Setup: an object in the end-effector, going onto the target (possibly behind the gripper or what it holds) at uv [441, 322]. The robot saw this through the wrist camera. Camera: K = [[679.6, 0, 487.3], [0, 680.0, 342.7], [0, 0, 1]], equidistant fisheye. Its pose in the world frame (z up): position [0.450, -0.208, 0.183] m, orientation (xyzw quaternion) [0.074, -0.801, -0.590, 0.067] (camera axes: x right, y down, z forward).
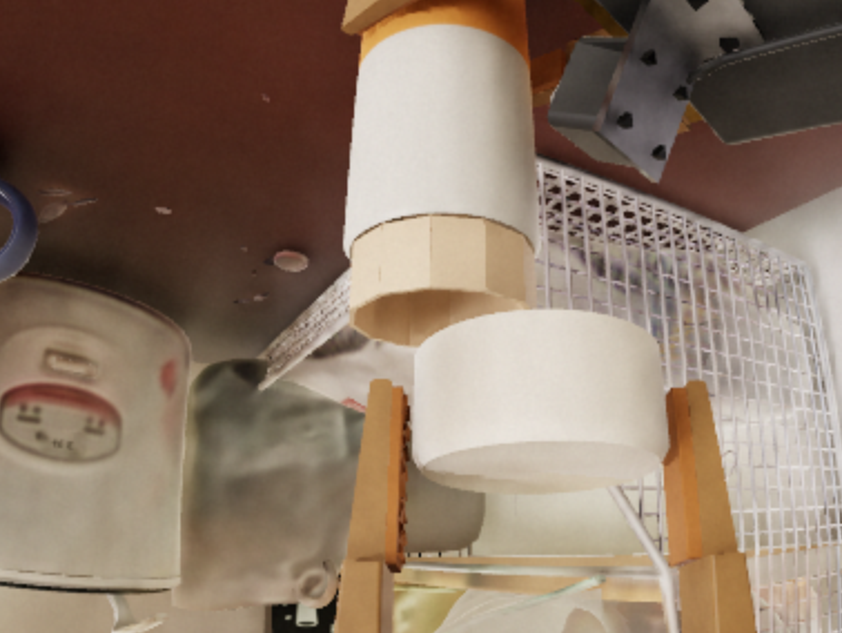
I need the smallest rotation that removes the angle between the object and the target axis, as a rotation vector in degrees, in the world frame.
[-6, -2, 0]

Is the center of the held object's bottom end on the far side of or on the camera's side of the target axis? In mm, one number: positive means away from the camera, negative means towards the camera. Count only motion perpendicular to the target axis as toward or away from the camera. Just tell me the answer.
-23.7

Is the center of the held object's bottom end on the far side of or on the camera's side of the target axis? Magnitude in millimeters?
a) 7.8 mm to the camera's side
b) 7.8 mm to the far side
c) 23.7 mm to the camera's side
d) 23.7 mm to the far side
c

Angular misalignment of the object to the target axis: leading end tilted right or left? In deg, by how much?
Right, 1°

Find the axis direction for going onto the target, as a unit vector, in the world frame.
[0.00, 0.00, -1.00]

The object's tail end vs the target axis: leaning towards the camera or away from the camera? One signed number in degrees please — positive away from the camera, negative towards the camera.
-6

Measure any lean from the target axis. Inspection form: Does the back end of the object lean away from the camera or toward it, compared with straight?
The back end leans 6° toward the camera.

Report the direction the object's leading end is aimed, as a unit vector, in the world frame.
[-0.03, 0.10, -0.99]

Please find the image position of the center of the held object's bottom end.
x=537, y=363

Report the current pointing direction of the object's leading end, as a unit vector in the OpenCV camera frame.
[-0.01, -0.92, 0.40]

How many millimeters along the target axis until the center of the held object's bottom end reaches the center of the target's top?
17.7 mm

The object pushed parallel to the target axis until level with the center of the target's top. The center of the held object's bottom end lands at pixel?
x=534, y=284
